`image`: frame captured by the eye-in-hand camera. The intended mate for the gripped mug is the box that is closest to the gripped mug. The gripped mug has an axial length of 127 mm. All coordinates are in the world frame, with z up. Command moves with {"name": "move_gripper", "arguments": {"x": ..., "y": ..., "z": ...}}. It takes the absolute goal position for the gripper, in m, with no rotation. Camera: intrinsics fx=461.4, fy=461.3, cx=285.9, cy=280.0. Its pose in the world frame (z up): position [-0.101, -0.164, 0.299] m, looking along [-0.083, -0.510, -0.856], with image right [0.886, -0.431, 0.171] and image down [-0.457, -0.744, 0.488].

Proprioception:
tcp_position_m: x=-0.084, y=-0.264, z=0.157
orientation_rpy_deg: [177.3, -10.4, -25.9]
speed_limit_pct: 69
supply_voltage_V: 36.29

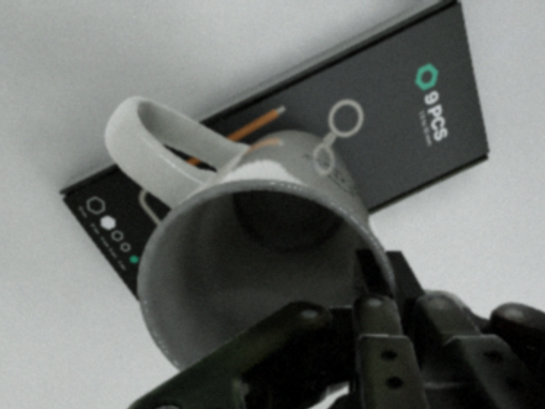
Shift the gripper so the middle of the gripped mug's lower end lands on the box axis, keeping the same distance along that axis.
{"name": "move_gripper", "arguments": {"x": -0.080, "y": -0.260, "z": 0.157}}
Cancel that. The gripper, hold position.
{"name": "move_gripper", "arguments": {"x": -0.084, "y": -0.264, "z": 0.157}}
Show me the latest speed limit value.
69%
